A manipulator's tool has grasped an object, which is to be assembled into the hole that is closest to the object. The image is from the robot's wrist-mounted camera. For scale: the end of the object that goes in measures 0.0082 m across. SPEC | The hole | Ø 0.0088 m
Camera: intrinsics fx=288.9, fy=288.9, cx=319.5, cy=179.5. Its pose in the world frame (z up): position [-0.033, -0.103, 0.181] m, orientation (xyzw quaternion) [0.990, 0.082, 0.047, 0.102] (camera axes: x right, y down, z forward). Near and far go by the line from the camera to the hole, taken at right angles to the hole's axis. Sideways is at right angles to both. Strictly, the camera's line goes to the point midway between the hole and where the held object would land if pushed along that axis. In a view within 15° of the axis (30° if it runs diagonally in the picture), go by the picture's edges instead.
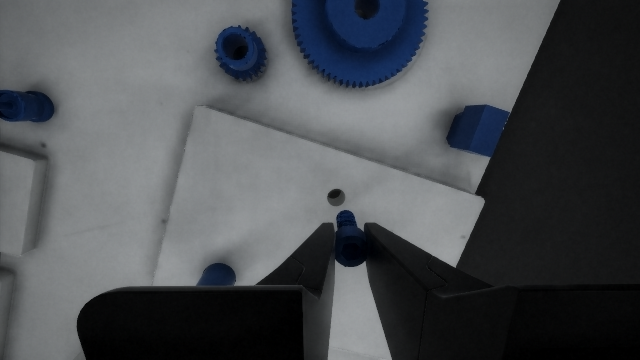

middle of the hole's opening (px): [336, 197]
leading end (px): [345, 217]
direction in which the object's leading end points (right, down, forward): [0.00, -0.29, 0.96]
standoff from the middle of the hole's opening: 1.7 cm
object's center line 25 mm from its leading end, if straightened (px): [356, 241]
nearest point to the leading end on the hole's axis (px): [341, 208]
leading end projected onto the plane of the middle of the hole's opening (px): [339, 206]
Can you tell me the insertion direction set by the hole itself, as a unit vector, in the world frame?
[0.00, 0.00, -1.00]
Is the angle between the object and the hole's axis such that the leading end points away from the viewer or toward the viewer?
toward
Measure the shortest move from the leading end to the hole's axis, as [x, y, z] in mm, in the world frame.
[-2.5, 4.1, 0.0]
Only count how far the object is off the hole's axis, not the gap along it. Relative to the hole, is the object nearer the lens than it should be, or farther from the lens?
Farther
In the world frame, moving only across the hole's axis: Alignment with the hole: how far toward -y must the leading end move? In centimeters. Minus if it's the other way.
-0.4
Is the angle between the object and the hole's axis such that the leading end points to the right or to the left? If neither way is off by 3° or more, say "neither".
right
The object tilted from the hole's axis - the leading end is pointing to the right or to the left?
right
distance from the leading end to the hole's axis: 0.5 cm
